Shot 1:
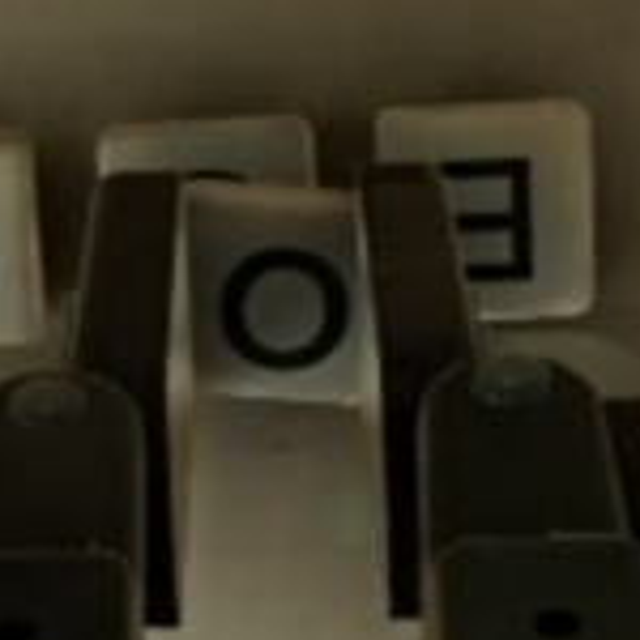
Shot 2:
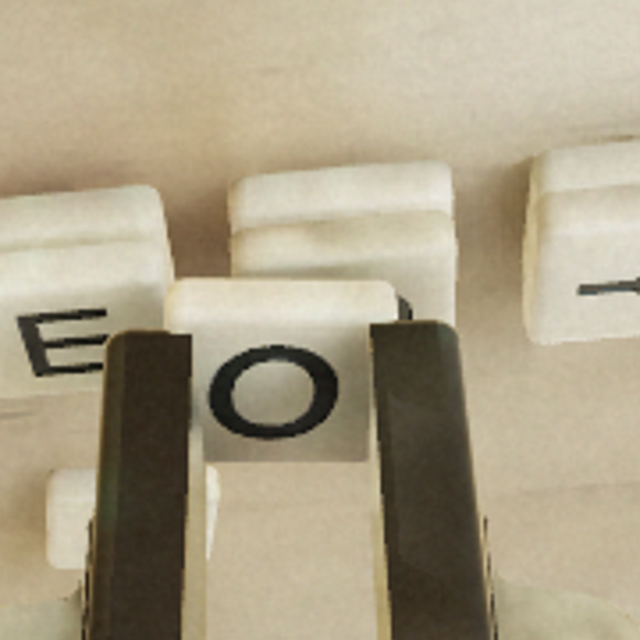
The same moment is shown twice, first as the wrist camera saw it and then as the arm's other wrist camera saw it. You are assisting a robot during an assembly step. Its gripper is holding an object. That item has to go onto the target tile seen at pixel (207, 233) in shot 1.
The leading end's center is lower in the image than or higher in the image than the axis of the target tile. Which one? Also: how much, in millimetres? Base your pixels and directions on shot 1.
lower, 3 mm
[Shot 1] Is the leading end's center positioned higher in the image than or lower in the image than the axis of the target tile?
lower
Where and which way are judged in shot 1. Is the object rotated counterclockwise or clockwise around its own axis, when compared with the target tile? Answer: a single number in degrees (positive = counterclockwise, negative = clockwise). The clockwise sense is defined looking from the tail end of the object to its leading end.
-8
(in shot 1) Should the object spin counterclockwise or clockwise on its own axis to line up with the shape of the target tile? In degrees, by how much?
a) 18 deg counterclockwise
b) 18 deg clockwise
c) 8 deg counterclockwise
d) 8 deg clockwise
c
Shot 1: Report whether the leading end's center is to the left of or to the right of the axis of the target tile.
right
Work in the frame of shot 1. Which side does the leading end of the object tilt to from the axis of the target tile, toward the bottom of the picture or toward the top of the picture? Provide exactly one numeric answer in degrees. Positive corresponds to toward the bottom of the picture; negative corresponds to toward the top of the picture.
-14
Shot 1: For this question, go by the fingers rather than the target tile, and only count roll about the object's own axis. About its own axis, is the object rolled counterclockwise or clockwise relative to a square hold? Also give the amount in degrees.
clockwise, 6 deg
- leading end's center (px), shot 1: (282, 283)
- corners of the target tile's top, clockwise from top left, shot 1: (92, 133), (308, 121), (321, 331), (109, 341)
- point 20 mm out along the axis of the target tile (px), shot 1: (188, 290)
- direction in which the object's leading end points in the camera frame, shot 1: [0.03, -0.37, 0.93]
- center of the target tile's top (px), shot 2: (347, 318)
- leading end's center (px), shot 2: (273, 357)
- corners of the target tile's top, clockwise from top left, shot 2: (230, 271), (459, 249), (454, 361), (247, 380)
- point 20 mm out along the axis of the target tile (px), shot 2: (367, 525)
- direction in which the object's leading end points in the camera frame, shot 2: [-0.01, -0.76, 0.64]
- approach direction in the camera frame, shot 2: [-0.04, -0.89, 0.45]
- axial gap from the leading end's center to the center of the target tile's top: 5 mm
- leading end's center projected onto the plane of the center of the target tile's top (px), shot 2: (269, 304)
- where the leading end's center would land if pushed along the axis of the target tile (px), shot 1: (285, 268)
